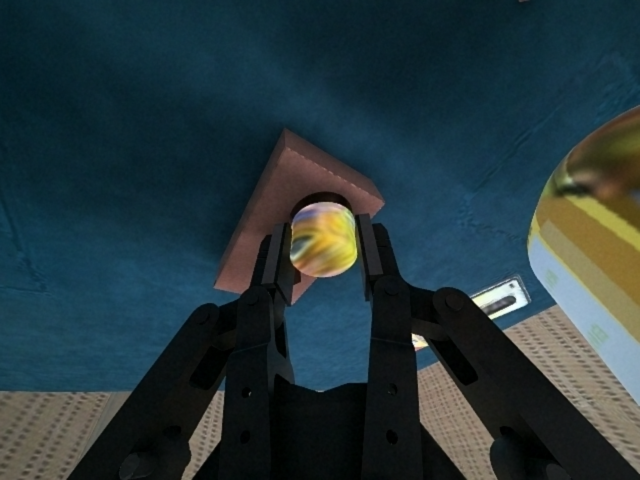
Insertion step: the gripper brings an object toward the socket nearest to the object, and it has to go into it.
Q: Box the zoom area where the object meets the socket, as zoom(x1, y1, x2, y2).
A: zoom(270, 160, 390, 280)
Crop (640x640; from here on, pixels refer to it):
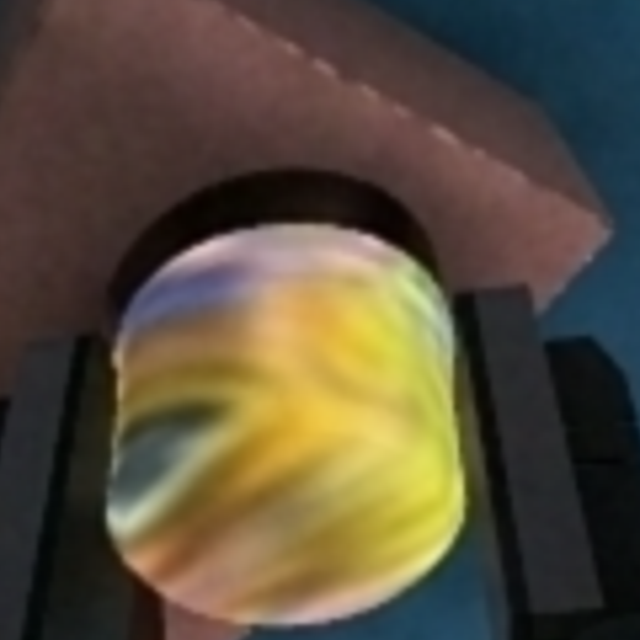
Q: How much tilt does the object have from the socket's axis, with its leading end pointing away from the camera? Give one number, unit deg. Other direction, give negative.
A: -4
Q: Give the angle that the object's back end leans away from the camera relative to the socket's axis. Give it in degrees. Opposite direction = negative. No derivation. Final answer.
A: 4
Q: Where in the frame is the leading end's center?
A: (284, 353)
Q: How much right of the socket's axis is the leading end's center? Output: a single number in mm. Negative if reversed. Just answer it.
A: 0.3
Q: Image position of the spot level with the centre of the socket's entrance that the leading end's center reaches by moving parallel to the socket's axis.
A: (276, 318)
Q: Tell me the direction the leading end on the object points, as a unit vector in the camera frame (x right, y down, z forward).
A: [-0.01, -0.75, 0.67]
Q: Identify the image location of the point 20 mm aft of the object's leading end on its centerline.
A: (287, 505)
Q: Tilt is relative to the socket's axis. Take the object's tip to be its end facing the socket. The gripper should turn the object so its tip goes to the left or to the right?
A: So the tip goes to the left.
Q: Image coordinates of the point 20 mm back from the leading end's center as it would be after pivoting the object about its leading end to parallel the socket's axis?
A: (315, 490)
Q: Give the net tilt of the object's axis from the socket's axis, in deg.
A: 9 deg
